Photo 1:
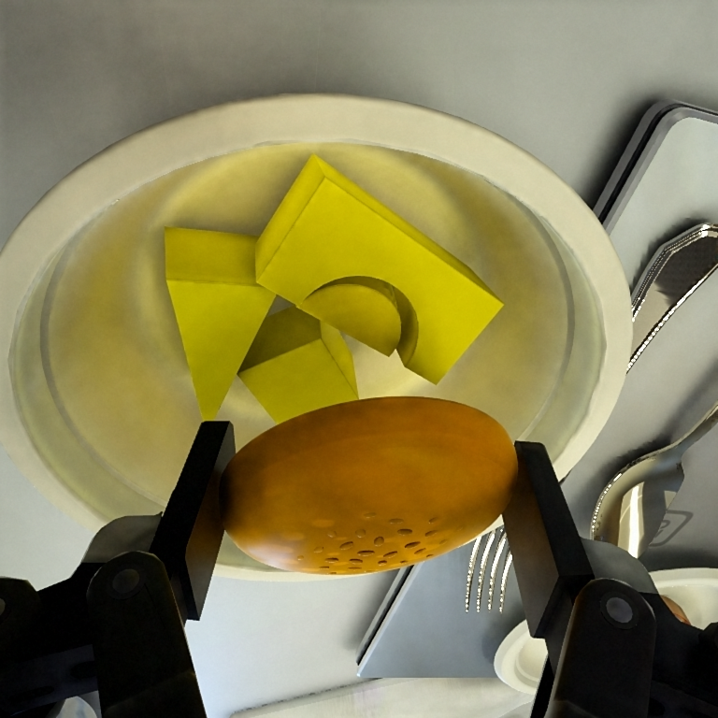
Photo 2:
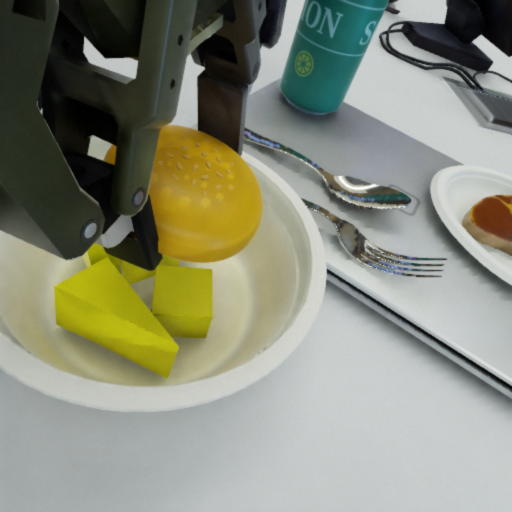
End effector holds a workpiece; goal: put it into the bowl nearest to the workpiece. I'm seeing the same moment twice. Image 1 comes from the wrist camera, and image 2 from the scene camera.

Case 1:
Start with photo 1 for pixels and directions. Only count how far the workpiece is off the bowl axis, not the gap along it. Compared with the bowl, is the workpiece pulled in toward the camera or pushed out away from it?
Pushed out
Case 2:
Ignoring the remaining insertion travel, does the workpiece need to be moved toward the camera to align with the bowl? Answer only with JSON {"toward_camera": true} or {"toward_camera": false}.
{"toward_camera": true}
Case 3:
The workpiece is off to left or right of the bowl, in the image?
Right
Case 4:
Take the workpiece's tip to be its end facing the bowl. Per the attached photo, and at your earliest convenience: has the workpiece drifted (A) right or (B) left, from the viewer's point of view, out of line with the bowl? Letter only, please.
A
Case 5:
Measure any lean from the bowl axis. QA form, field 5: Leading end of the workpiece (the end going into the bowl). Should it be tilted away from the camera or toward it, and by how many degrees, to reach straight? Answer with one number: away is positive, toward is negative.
11°
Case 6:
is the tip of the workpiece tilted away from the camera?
no
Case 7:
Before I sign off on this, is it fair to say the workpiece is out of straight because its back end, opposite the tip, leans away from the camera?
Yes
